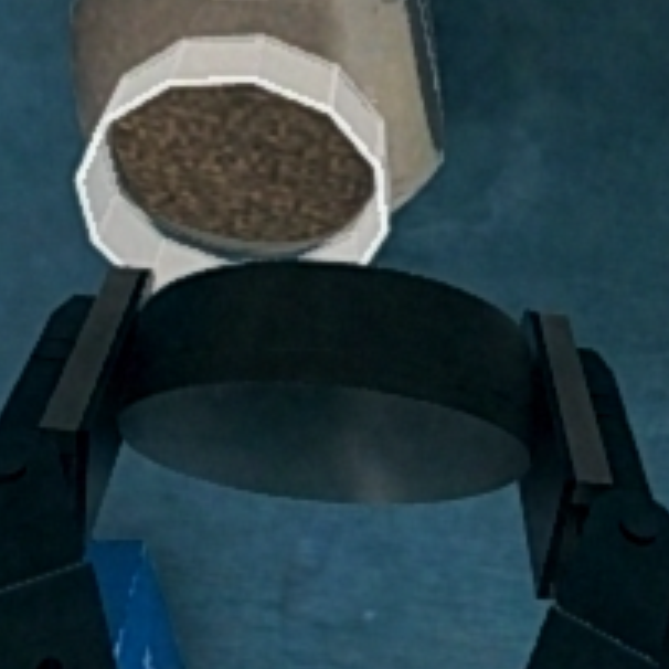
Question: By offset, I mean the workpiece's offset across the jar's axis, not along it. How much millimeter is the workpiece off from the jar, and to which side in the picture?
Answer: 21.7 mm to the right
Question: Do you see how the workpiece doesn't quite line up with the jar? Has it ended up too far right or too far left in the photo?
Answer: It's ended up too far right.
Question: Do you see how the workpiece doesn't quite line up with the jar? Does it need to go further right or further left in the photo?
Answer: It needs to go further left.
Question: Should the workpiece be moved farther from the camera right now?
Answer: No
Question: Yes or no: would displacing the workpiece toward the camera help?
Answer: Yes
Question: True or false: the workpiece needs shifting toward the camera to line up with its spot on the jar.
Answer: True
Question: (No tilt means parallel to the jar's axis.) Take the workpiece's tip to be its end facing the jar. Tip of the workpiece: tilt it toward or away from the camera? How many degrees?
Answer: Away, 21°
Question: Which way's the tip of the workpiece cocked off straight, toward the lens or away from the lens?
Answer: Toward
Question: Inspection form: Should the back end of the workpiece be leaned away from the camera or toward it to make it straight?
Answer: The back end should be leaned 21° toward the camera.
